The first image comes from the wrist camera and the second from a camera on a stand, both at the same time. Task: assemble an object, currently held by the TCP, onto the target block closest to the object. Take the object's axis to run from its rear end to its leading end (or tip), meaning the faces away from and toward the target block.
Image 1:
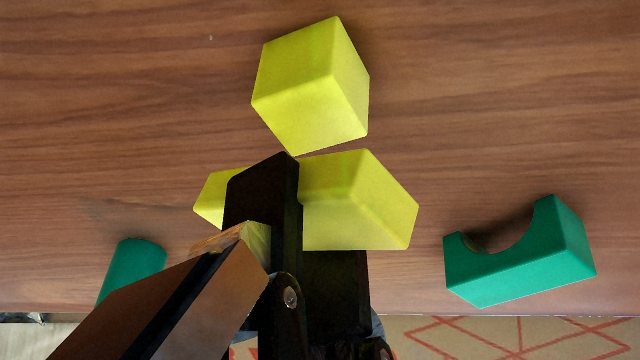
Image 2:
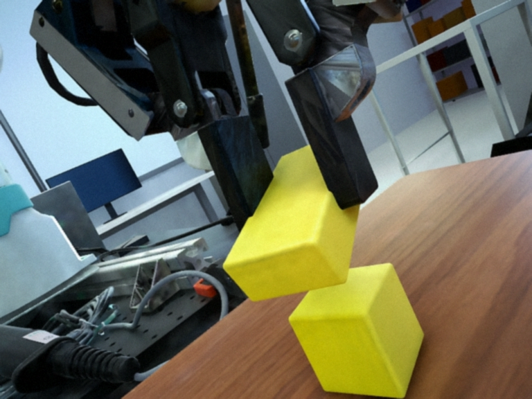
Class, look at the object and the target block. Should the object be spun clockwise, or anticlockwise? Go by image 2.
clockwise
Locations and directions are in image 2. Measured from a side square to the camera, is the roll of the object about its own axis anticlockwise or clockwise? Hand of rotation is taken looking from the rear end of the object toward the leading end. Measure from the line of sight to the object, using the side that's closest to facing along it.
Clockwise
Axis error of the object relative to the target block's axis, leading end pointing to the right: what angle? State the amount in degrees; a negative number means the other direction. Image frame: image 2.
6.3
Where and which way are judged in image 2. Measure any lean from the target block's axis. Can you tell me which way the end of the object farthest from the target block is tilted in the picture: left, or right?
Left
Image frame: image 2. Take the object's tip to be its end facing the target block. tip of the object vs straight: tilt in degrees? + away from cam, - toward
+13.1°
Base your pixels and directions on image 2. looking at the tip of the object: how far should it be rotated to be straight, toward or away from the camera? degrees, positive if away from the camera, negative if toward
-13.1°
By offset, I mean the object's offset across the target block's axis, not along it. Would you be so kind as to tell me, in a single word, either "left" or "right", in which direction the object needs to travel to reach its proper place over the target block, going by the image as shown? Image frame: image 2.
left
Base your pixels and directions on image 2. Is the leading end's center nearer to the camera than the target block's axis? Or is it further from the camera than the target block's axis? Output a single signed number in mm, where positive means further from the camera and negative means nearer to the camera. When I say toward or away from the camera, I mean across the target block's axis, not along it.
-1.6
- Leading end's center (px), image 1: (308, 186)
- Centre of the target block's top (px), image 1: (310, 121)
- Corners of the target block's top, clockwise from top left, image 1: (247, 103), (332, 75), (369, 138), (291, 158)
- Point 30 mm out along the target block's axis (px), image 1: (300, 197)
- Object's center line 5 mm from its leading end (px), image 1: (303, 201)
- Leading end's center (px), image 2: (318, 222)
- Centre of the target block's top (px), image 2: (339, 289)
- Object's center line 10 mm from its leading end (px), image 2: (302, 198)
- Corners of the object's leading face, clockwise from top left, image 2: (300, 185), (369, 160), (348, 285), (251, 304)
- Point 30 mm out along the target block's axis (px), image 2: (301, 208)
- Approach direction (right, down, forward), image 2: [0.44, 0.89, 0.16]
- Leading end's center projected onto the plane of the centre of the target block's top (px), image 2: (348, 287)
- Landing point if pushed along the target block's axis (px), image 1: (315, 127)
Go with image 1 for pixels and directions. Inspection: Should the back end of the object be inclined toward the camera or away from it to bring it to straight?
The back end should be inclined 9.7° toward the camera.
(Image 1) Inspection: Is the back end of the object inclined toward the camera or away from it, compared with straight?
The back end is inclined 9.7° away from the camera.
